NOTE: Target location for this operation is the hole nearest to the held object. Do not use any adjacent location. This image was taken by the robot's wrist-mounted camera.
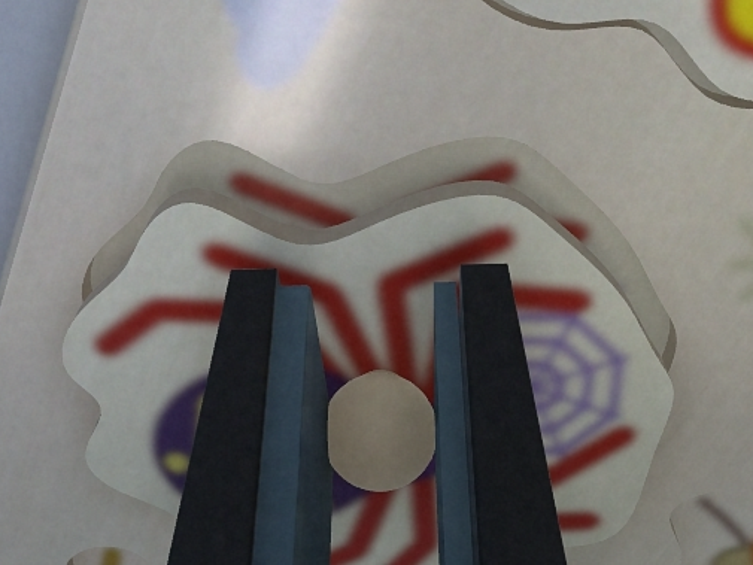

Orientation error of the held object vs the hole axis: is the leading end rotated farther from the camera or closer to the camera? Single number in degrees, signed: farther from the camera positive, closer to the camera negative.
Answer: -0.4
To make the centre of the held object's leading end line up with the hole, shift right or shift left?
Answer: right
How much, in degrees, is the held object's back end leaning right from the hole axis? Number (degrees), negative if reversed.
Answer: 0.9
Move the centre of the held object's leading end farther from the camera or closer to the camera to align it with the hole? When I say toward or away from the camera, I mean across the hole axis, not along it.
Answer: closer
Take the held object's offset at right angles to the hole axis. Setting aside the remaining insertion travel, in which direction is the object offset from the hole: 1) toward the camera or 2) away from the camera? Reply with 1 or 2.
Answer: 2
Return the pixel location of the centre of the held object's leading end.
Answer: (364, 402)
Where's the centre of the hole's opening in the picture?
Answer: (373, 360)
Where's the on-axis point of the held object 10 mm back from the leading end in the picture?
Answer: (361, 461)
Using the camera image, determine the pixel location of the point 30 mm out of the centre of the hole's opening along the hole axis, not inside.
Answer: (359, 554)
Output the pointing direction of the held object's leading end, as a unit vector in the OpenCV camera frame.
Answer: [0.04, -0.46, 0.89]
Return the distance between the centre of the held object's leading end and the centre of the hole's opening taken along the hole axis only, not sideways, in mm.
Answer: 3.7
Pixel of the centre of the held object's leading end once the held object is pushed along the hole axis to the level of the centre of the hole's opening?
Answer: (365, 383)
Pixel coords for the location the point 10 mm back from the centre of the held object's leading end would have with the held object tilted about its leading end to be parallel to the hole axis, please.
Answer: (359, 461)
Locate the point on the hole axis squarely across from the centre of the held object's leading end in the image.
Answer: (372, 379)
